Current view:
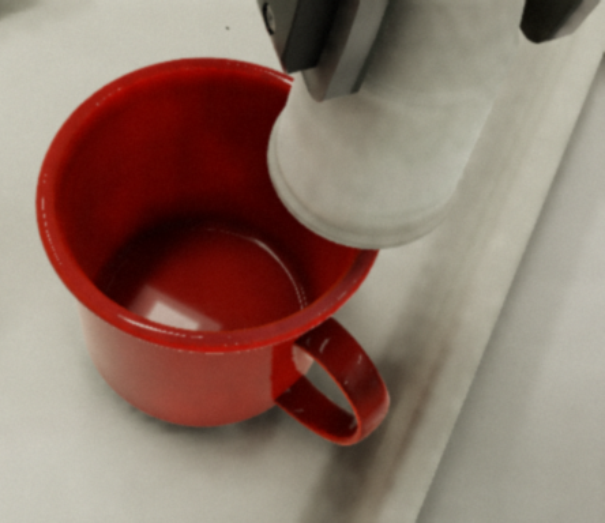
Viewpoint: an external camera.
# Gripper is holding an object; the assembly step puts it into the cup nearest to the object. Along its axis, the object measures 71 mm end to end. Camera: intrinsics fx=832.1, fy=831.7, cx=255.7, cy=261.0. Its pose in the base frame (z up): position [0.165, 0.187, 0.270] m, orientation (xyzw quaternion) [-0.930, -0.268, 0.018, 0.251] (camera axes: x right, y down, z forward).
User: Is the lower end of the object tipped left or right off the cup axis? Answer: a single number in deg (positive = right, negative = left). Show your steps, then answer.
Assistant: Lower end at (364, 163)
50 mm back along its center line: (420, 12)
If it were straight, that would be at (423, 2)
The difference has a component of 1.7 px left
At about 5.57 px/mm, that's 1.7 / 5.57 = 0.3 mm
Its tail end leans asin(0.3 / 50) = 0° that way
So: 0

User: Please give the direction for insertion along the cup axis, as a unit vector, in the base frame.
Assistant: [0.00, 0.00, -1.00]

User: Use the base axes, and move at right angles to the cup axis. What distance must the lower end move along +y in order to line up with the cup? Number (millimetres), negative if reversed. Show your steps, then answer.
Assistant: Move right ≈ -35.1 mm, along [0.95, 0.33, 0.00]
Move to the far side ≈ 1.5 mm, along [-0.33, 0.95, 0.00]
y: -35.1 × 0.33 + 1.5 × 0.95 = -10.2 mm
So: -10.2

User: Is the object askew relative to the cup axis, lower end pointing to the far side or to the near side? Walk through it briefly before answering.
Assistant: Lower end at (364, 163)
50 mm back along its center line: (420, 12)
If it were straight, that would be at (423, 2)
The difference has a component of 10.6 px to the near side
At about 3.94 px/mm, that's 10.6 / 3.94 = 2.7 mm
Its tail end leans asin(2.7 / 50) = 3° that way, so its lower end points to the far side
So: Far side

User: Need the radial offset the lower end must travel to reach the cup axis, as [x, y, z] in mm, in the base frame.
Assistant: [-33.6, -10.0, 0.0]

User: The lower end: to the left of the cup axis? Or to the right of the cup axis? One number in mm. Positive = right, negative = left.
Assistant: 35.1

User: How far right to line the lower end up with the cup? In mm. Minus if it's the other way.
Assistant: -35.1

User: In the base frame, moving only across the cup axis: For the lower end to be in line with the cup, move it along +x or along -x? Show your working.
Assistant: Move right ≈ -35.1 mm, along [0.95, 0.33, 0.00]
Move to the far side ≈ 1.5 mm, along [-0.33, 0.95, 0.00]
x: -35.1 × 0.95 + 1.5 × -0.33 = -33.8 mm
So: -x

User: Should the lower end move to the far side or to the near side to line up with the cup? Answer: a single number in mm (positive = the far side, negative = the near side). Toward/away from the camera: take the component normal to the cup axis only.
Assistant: 1.5

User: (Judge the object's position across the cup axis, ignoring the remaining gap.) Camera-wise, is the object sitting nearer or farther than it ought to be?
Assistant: nearer
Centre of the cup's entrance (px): (212, 186)
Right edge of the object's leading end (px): (459, 184)
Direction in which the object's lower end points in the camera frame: [-0.08, 0.43, 0.90]
